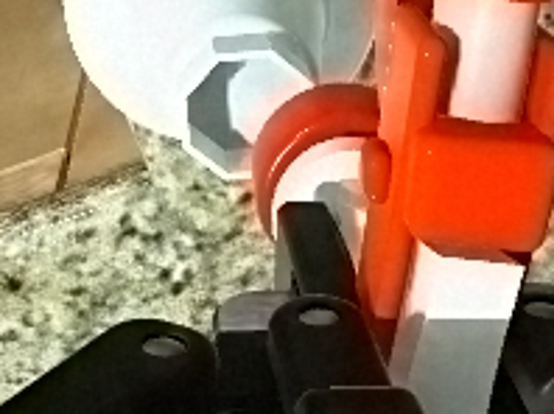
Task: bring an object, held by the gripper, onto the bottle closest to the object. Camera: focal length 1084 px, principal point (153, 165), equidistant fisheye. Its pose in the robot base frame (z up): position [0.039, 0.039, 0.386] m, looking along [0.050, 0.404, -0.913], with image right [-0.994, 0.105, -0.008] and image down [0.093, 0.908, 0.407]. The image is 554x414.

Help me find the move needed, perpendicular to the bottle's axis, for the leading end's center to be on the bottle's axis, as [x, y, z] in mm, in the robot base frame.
[16.0, -9.3, 0.0]
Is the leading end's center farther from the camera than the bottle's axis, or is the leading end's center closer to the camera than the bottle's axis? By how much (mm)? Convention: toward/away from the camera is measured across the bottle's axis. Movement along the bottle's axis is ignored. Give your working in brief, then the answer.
Leading end at (337, 164), bottle at (248, 116)
Gap along the axis ≈ 5.1 mm
Pushed straight on, it lands at (333, 153)
Its miss has a component of 59.2 px farther from the camera
Scale that way ≈ 4.81 px/mm
Offset = 59.2 / 4.81 = 12.3 mm
Answer: 12.3 mm farther
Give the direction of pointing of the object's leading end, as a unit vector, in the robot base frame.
[-0.01, -0.01, -1.00]
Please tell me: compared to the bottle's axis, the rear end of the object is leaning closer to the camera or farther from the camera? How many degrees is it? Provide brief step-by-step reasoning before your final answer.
Leading end at (337, 164)
50 mm back along its center line: (383, 306)
If it were straight, that would be at (385, 302)
The difference has a component of 3.6 px farther from the camera
At about 5.63 px/mm, that's 3.6 / 5.63 = 0.6 mm
Its rear end leans asin(0.6 / 50) = 1° that way, so its leading end points closer to the camera
Answer: 1° farther
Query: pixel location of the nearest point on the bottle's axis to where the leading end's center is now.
(250, 126)
